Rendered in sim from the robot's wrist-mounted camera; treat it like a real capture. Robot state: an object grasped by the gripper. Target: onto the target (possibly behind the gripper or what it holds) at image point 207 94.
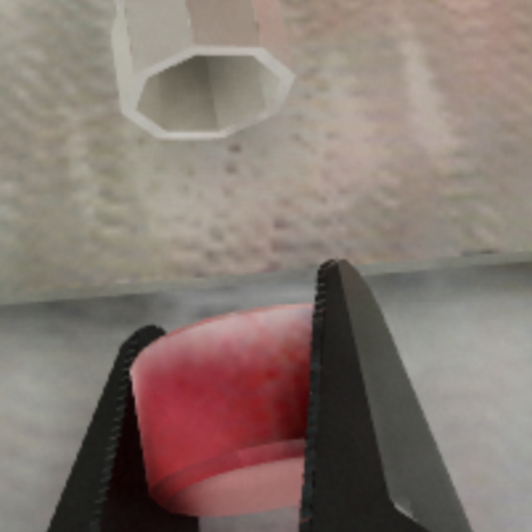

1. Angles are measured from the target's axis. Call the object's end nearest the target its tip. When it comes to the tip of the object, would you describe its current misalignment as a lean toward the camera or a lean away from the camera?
Toward

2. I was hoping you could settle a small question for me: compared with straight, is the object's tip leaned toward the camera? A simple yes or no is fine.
Yes

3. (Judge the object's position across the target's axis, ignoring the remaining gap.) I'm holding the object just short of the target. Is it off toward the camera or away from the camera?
It's off away from the camera.

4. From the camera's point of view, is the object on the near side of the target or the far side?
The far side.
